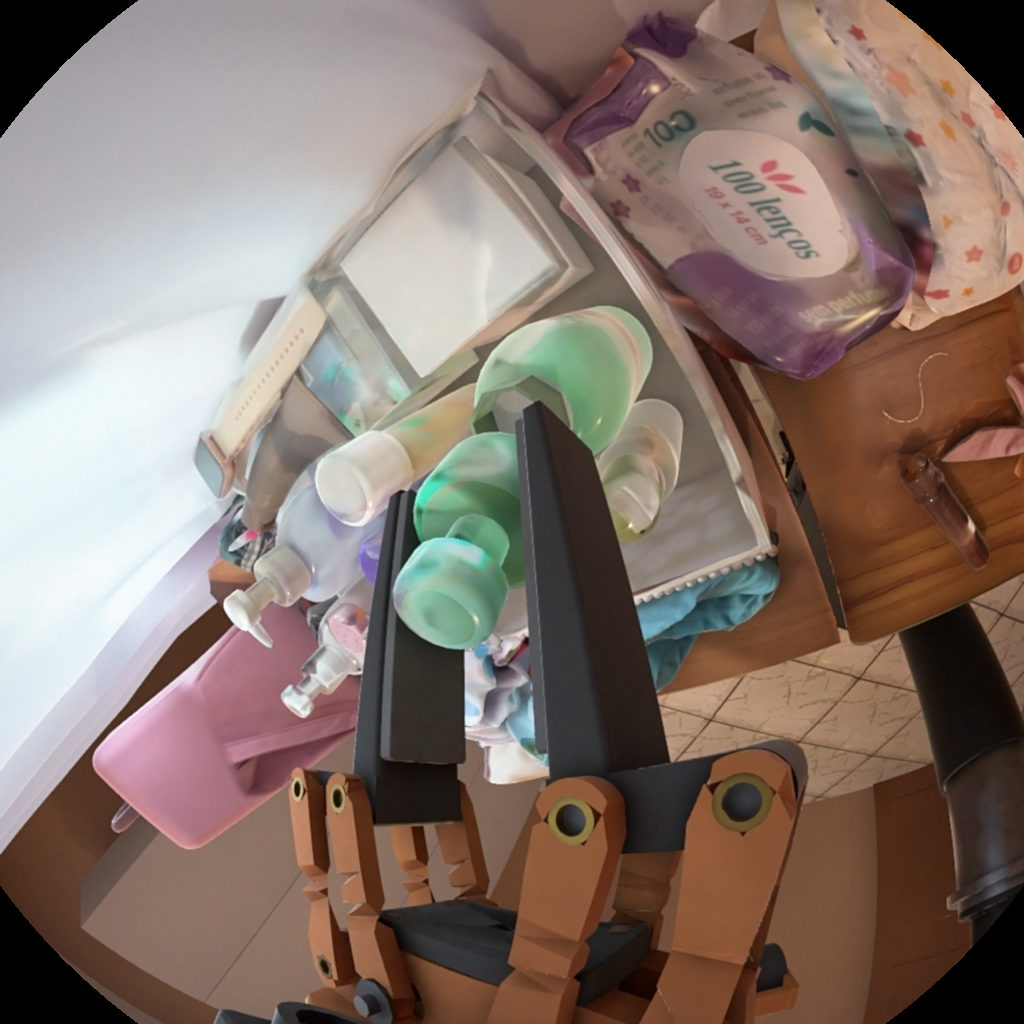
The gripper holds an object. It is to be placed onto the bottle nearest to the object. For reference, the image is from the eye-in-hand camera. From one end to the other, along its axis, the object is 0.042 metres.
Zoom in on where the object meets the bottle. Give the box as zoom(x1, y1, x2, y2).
zoom(320, 330, 680, 690)
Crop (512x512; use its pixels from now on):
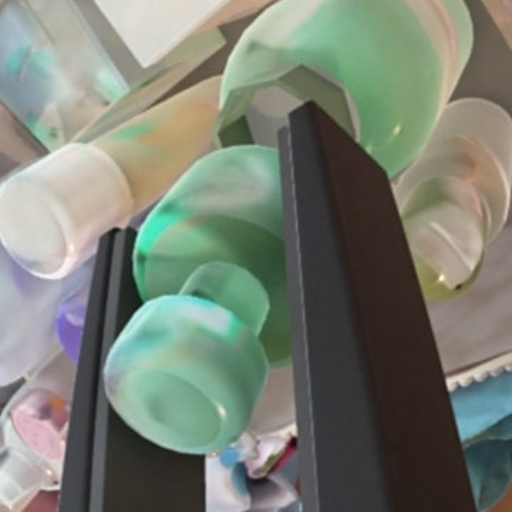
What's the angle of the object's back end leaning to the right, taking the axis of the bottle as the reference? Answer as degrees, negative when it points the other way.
+7
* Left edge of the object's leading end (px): (171, 223)
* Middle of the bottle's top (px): (272, 144)
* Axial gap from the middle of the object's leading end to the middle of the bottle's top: 25.0 mm
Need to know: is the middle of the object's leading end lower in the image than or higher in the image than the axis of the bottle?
Lower
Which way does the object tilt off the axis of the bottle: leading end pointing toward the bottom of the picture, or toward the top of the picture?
Up
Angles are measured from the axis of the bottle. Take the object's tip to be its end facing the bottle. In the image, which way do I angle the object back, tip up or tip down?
Tip down
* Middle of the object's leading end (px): (261, 234)
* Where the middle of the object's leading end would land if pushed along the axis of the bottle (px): (309, 180)
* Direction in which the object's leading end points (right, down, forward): [0.26, -0.54, 0.80]
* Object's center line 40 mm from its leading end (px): (173, 399)
